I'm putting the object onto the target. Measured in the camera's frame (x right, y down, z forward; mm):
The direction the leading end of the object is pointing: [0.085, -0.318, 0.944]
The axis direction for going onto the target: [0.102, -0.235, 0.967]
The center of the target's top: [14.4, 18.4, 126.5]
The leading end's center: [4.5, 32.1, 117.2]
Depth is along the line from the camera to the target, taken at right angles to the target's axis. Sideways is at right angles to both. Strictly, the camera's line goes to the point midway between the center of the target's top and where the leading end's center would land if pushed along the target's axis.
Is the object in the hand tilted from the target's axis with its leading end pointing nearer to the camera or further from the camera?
Nearer
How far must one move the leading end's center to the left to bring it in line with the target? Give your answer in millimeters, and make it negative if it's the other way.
-8
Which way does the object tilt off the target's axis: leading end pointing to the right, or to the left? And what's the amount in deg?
Left, 1°
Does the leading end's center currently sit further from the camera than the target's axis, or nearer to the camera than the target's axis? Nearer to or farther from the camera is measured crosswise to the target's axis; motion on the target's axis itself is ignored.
Further
